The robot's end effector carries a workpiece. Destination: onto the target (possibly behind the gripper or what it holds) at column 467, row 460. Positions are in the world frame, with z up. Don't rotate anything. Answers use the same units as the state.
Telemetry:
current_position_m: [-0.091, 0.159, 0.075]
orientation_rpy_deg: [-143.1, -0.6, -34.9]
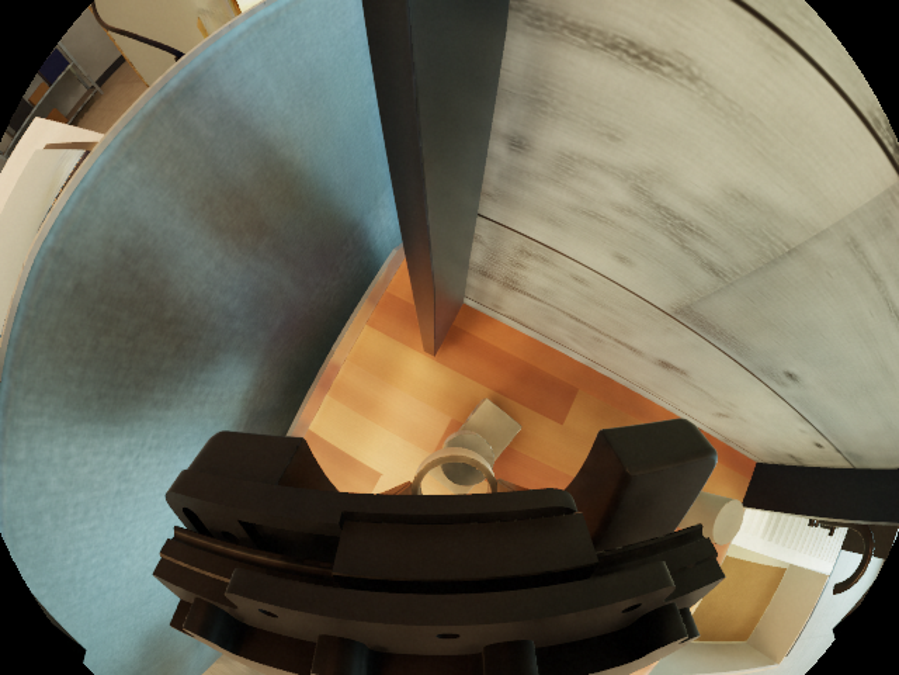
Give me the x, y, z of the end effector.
[-0.091, 0.159, 0.075]
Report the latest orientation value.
[-143.1, -0.6, -34.9]
